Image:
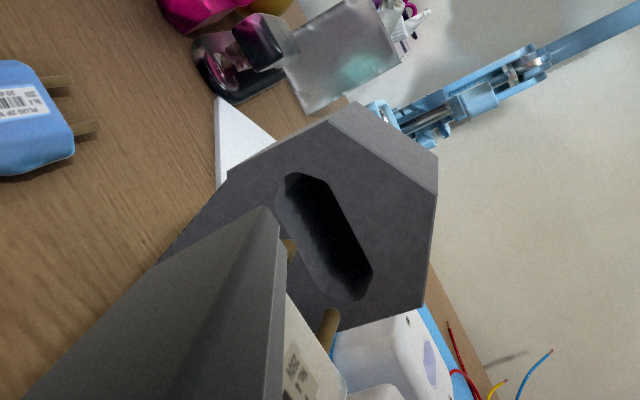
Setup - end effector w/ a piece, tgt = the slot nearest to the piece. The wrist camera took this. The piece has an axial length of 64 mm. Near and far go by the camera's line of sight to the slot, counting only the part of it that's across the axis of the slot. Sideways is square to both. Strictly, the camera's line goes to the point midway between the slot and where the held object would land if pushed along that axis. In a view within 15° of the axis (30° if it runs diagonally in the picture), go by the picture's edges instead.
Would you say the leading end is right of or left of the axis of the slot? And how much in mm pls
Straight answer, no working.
Right, 2.2 mm
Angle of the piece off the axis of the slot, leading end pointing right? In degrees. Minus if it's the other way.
-2.7
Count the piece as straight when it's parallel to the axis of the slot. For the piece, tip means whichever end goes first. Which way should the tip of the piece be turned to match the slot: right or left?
Right
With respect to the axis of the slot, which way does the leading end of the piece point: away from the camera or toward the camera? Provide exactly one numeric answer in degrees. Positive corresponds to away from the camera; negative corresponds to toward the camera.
-5.1
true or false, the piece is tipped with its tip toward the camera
true
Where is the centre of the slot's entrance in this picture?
[323, 239]
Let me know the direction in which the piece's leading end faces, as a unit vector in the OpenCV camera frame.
[0.25, -0.42, 0.87]
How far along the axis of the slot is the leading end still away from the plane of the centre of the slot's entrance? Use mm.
18.5 mm
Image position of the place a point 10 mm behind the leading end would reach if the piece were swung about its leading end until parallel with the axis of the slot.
[298, 302]
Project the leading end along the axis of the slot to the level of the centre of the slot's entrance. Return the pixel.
[331, 243]
